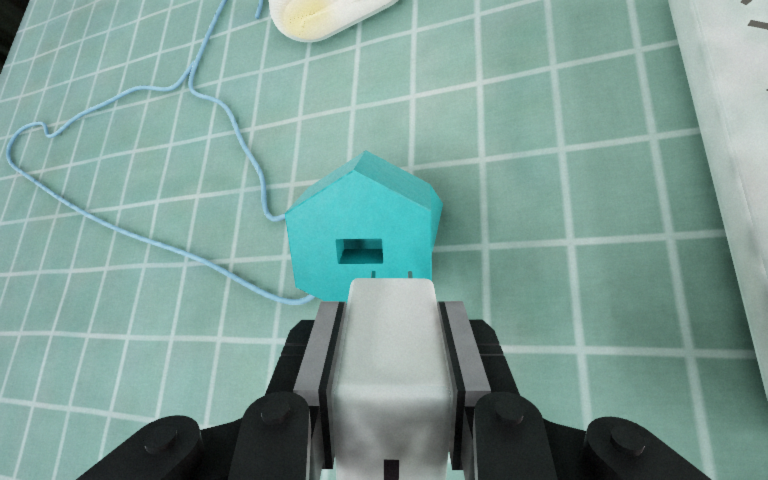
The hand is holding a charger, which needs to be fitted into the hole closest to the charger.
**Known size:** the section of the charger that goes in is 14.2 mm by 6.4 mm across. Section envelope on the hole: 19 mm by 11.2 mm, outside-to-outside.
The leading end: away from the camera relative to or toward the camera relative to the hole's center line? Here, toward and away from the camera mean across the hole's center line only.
toward
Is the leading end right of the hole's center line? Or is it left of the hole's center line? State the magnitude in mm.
right, 14.2 mm
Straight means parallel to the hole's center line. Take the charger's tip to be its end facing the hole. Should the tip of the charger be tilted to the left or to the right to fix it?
The tip should be tilted to the right.
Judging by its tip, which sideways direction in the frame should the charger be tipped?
Right
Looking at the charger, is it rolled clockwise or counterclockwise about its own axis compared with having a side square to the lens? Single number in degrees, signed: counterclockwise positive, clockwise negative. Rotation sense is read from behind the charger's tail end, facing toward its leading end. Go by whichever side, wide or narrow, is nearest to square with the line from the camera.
-1
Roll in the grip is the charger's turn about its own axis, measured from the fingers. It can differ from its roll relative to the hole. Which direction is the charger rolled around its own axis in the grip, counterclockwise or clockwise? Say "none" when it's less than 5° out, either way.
none
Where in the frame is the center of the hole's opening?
[359, 251]
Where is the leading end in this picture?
[391, 278]
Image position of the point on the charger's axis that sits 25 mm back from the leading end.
[391, 318]
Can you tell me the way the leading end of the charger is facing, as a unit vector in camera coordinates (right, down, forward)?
[0.02, -0.39, 0.92]
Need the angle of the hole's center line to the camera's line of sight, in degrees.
26°
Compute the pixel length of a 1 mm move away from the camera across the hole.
2.2
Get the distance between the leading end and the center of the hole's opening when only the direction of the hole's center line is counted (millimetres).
23.9 mm
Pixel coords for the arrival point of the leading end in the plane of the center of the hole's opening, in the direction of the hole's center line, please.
[395, 250]
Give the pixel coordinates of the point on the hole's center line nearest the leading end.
[350, 279]
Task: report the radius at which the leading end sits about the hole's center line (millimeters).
14.8 mm
